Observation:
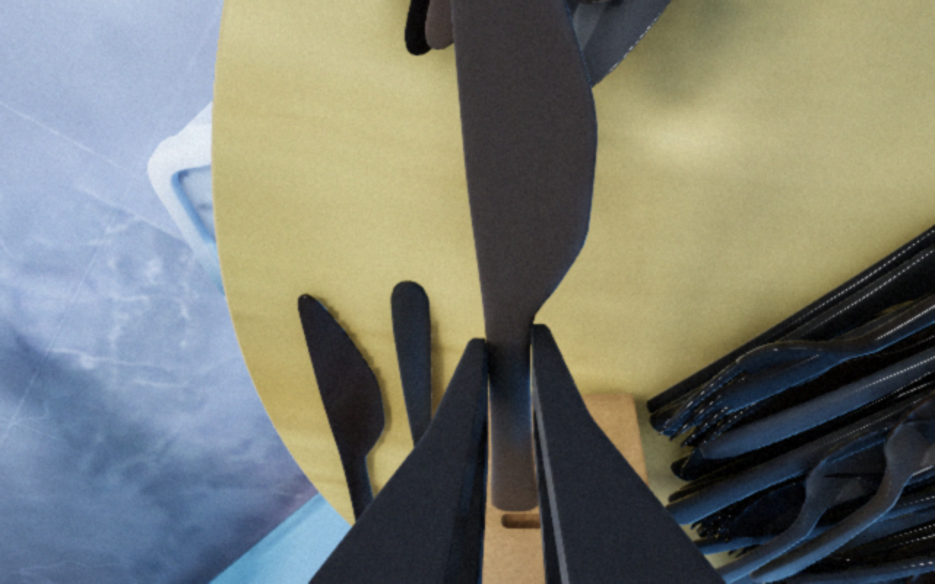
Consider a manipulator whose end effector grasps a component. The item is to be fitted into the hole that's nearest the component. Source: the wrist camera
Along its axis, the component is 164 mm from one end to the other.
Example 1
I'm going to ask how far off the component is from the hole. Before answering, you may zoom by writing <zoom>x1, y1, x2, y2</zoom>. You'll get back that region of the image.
<zoom>430, 360, 630, 560</zoom>
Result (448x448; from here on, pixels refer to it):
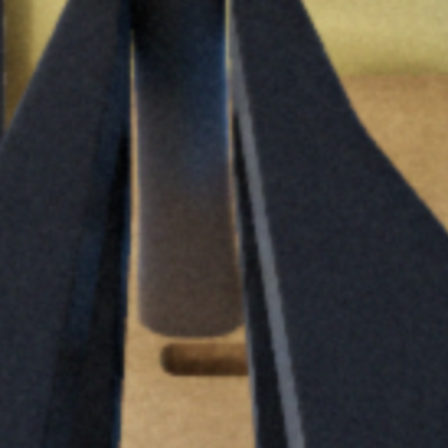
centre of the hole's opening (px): (216, 359)
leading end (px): (192, 323)
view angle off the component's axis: 27 degrees
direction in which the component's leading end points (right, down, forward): [0.07, 0.69, 0.72]
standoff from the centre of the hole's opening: 8.6 mm
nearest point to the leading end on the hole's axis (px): (215, 325)
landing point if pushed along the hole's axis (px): (193, 358)
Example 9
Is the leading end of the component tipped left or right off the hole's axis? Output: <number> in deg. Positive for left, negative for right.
0
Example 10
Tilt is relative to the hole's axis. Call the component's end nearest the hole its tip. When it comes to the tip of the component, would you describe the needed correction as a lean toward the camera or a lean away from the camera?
Toward
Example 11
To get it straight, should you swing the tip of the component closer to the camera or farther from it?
closer
